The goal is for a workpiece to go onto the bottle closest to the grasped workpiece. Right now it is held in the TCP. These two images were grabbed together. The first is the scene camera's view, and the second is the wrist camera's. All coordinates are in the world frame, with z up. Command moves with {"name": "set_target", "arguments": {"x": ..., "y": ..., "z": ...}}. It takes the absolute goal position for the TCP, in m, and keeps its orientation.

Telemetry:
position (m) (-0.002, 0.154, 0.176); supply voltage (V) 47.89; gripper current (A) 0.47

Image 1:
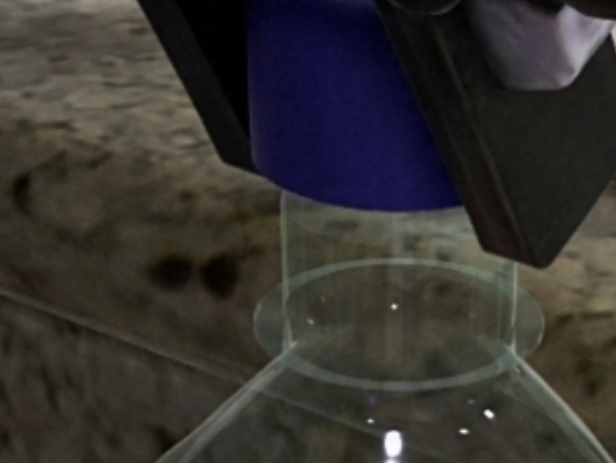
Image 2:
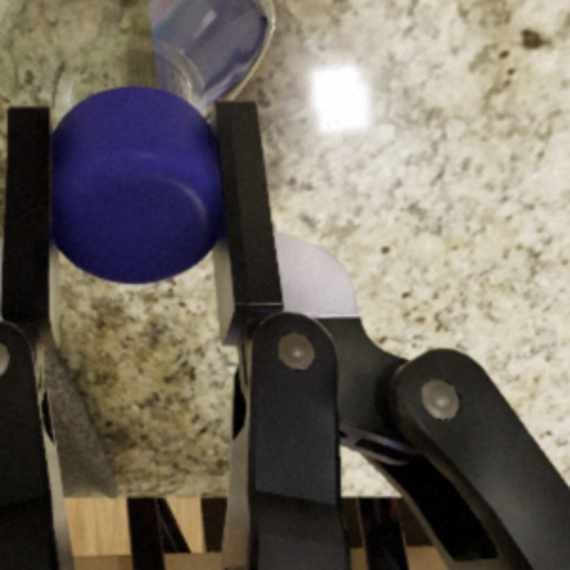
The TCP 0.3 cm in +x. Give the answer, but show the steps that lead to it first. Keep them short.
Now at (-0.002, 0.154, 0.176)
Move by (0.003, 0.000, 0.000)
x: -0.002 + 0.003 = 0.001
y: 0.154 + 0.000 = 0.154
z: 0.176 + 0.000 = 0.176
=> {"name": "set_target", "arguments": {"x": 0.001, "y": 0.154, "z": 0.176}}

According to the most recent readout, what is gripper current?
0.47 A
